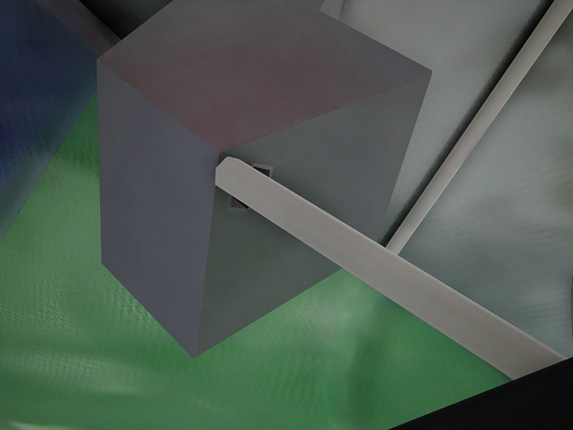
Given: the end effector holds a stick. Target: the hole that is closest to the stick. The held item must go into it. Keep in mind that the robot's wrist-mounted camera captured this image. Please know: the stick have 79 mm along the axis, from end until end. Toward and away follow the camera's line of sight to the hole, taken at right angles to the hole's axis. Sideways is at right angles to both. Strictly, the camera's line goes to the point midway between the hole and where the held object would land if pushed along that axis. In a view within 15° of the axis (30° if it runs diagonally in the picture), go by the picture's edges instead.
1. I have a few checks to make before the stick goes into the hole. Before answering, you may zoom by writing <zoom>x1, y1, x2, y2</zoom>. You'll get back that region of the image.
<zoom>130, 20, 480, 370</zoom>
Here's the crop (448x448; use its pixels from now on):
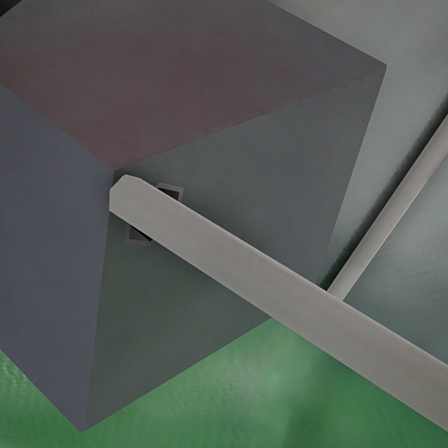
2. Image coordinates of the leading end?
[121, 192]
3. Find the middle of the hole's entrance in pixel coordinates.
[154, 215]
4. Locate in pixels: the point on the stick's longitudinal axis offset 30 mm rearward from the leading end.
[398, 366]
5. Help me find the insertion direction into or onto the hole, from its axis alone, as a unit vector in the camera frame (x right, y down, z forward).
[-0.69, -0.54, 0.49]
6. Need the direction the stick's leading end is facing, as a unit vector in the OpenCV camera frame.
[-0.72, -0.46, 0.51]
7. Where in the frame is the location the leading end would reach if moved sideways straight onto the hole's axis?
[164, 223]
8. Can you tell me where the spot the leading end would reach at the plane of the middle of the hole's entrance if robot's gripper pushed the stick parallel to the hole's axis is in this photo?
[110, 183]
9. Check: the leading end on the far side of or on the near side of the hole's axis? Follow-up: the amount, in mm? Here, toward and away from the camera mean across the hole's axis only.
near side, 9 mm
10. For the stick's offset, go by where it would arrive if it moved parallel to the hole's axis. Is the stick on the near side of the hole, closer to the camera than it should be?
Yes
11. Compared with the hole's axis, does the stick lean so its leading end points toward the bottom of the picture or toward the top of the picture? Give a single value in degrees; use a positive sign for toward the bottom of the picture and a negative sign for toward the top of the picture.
5
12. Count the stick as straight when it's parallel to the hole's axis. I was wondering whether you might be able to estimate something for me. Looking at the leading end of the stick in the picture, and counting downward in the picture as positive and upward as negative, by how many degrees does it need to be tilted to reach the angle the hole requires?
-5°
